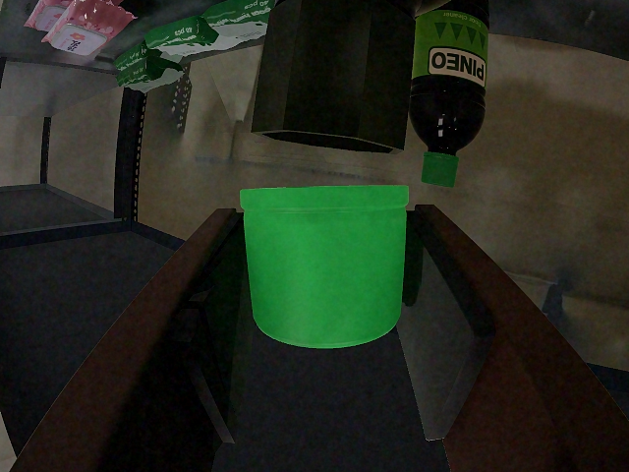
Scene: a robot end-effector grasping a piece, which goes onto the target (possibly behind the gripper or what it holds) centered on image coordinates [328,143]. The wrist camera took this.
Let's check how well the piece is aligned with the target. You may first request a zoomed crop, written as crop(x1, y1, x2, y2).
crop(150, 70, 460, 380)
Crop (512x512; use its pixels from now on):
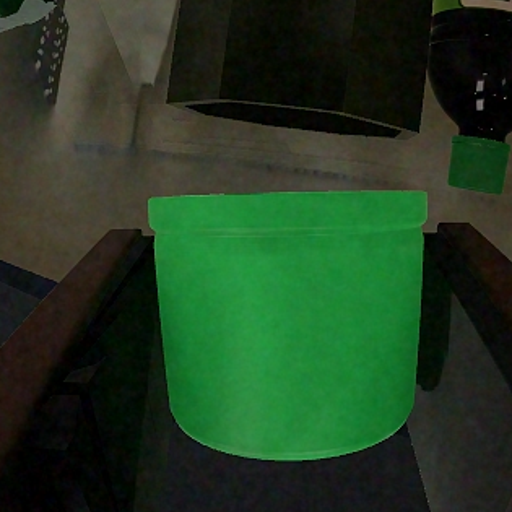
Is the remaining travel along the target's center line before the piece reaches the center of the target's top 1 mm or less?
no
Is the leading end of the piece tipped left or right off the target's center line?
left
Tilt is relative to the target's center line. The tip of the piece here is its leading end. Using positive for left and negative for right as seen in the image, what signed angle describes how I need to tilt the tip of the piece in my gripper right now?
-9°
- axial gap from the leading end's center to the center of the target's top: 7.3 mm
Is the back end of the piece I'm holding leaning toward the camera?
Yes.
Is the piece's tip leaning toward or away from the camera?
It's leaning away from the camera.
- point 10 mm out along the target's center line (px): (281, 221)
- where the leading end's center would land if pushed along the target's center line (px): (295, 125)
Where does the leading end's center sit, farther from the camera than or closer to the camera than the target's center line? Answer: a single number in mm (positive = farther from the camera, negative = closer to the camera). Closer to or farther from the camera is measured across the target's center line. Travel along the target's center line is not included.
+5.8
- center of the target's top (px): (294, 121)
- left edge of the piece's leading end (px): (152, 197)
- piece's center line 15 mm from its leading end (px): (290, 325)
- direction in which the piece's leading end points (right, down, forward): [-0.03, -0.99, -0.16]
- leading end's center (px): (287, 192)
